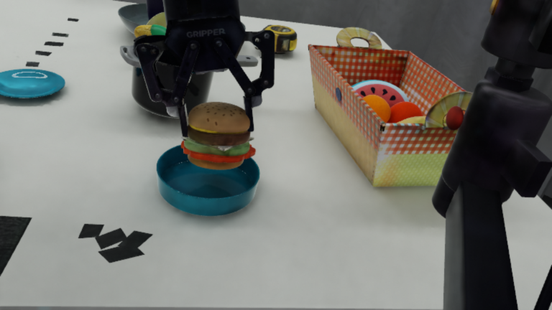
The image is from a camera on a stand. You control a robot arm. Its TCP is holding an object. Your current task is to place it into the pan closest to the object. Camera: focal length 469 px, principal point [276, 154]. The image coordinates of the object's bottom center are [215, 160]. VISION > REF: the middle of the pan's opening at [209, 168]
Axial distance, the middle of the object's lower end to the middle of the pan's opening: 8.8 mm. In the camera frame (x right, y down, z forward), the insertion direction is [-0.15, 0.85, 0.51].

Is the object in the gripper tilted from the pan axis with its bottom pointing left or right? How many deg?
1.1° right
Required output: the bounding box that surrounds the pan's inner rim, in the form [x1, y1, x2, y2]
[157, 142, 258, 198]
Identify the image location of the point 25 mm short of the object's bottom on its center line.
[217, 139]
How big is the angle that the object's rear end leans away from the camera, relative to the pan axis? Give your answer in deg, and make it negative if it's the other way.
12.1
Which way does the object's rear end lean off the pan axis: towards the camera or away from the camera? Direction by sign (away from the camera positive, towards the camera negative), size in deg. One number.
12.1
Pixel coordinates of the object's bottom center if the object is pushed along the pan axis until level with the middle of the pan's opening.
[214, 167]
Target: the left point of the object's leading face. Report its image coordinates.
[188, 158]
